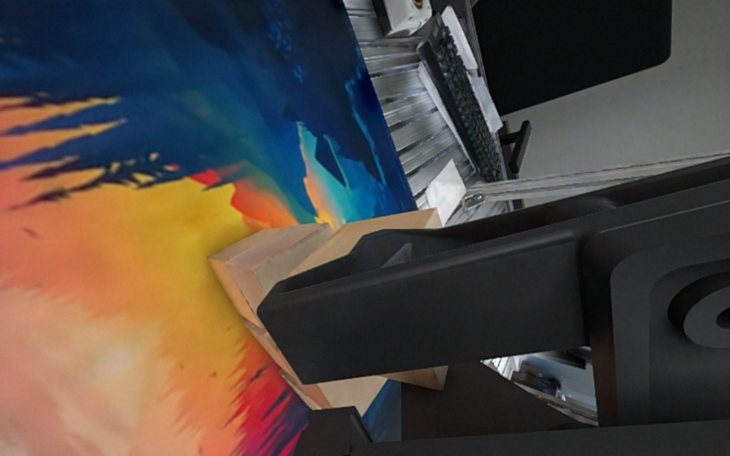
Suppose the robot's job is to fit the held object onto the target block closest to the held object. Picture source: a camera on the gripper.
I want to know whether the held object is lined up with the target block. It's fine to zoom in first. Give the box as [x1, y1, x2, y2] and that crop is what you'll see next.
[210, 130, 460, 380]
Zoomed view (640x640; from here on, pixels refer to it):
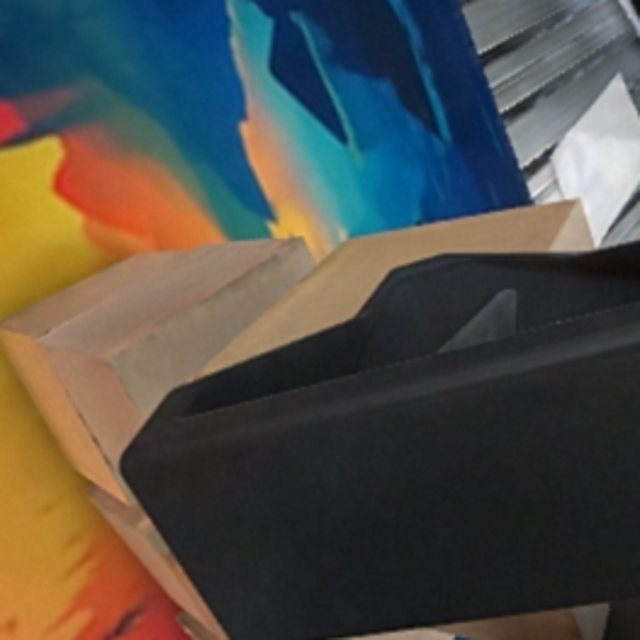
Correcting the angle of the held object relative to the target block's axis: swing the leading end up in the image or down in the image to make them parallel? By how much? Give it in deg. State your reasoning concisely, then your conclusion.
Leading end at [331, 406]
10 mm back along its center line: [366, 406]
If it were straight, that would be at [359, 413]
The difference has a component of 8.1 px up in the image
At about 4.71 px/mm, that's 8.1 / 4.71 = 1.7 mm
Its tail end leans asin(1.7 / 10) = 10° that way, so its leading end points down in the image
So: up, 10 degrees
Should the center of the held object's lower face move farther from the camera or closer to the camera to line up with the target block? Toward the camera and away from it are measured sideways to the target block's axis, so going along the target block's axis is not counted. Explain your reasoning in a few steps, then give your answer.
Leading end at [331, 406], target block at [270, 394]
Gap along the axis ≈ 22.2 mm
Pushed straight on, it lands at [278, 393]
Its miss has a component of 7.7 px farther from the camera
Scale that way ≈ 3.33 px/mm
Offset = 7.7 / 3.33 = 2.3 mm
So: closer
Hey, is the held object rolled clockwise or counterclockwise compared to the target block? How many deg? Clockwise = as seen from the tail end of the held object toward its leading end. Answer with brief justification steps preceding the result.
Across its leading end, its midline runs from [278, 299] to [378, 501]
Matched to the target block, that would run from [279, 298] to [377, 502]
So it's rolled about 1° counterclockwise
So: counterclockwise, 1 degree
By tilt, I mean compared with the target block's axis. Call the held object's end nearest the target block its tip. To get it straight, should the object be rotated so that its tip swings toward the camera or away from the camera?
Away from the camera
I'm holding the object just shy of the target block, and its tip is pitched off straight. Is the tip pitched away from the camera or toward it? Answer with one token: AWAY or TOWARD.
TOWARD
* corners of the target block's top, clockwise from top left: [105, 360], [303, 234], [389, 418], [233, 571]
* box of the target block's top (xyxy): [105, 234, 389, 571]
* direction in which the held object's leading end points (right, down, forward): [-0.82, 0.13, 0.56]
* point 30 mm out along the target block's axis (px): [344, 412]
